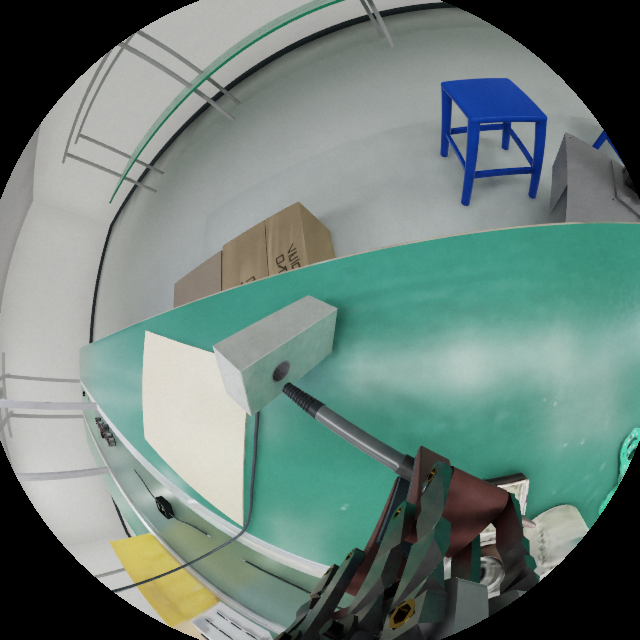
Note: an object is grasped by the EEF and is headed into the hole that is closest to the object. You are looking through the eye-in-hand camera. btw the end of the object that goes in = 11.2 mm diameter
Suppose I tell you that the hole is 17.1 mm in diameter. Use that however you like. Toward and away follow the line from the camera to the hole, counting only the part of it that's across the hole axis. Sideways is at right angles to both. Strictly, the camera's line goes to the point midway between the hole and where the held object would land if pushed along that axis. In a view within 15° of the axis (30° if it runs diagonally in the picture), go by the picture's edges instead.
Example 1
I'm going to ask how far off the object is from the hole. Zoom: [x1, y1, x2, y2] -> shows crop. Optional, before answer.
[240, 340, 340, 440]
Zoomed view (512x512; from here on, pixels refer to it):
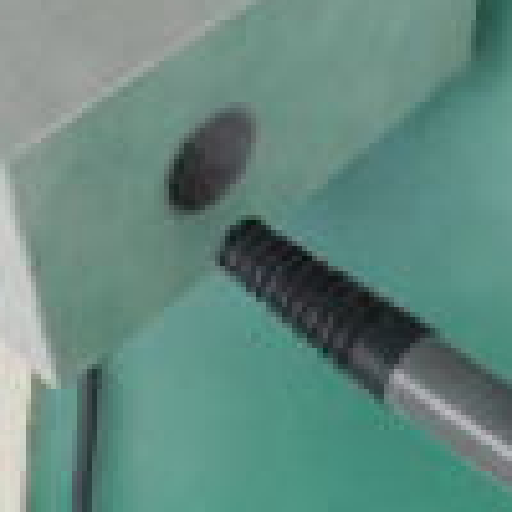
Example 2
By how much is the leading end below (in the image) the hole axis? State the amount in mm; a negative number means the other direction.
6.9
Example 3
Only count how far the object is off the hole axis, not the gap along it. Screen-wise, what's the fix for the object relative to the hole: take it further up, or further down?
Take it further up on the screen.
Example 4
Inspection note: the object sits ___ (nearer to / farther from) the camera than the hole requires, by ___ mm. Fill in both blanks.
Nearer to, 6.9 mm
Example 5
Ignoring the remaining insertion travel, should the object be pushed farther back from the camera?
Yes.
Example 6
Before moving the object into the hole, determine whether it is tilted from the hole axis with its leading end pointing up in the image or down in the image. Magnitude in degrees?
1° up
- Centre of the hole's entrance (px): [210, 162]
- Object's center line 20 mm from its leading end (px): [344, 321]
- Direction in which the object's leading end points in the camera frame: [-0.77, -0.40, 0.49]
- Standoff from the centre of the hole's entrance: 14.2 mm
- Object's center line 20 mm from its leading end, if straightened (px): [345, 320]
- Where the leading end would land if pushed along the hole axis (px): [162, 185]
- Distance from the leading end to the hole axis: 9.8 mm
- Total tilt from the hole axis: 1°
